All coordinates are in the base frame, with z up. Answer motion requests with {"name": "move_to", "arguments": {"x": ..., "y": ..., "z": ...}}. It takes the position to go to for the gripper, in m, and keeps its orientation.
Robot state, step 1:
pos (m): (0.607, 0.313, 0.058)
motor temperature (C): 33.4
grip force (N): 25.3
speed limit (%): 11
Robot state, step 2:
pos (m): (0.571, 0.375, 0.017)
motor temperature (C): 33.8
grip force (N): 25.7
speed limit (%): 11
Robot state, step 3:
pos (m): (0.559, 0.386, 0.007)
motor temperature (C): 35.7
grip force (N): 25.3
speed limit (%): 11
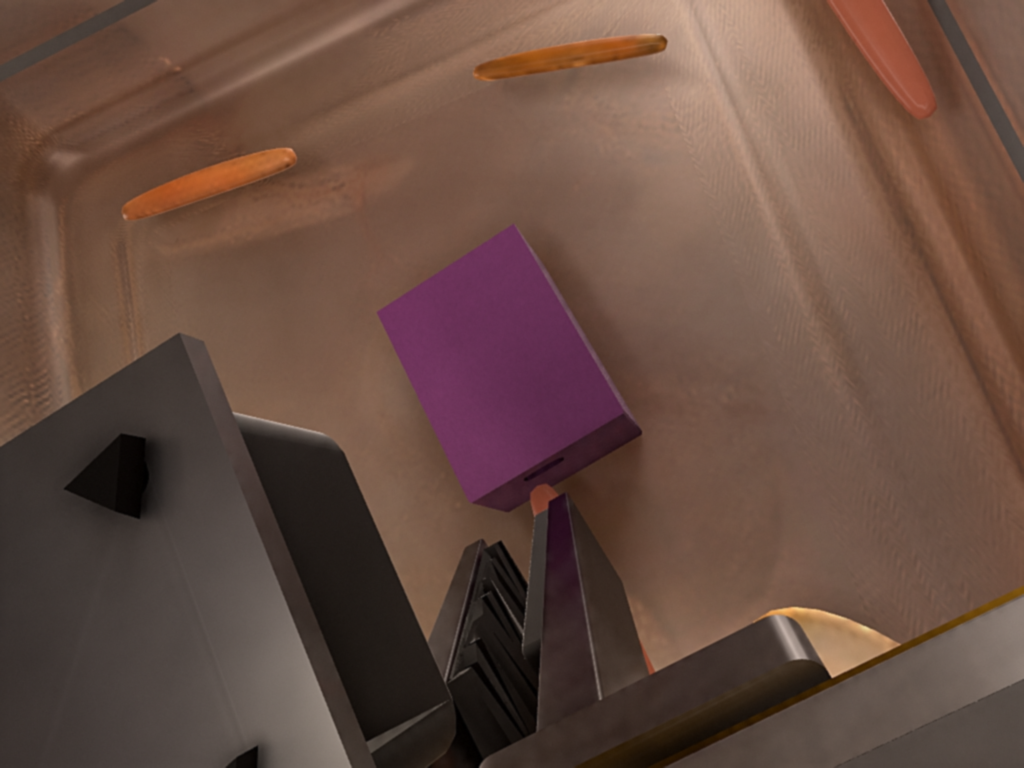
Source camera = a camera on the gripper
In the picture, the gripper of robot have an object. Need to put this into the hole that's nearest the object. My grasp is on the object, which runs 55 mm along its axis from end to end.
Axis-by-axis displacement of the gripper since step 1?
(-0.048, 0.073, -0.051)

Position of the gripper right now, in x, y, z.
(0.559, 0.386, 0.007)
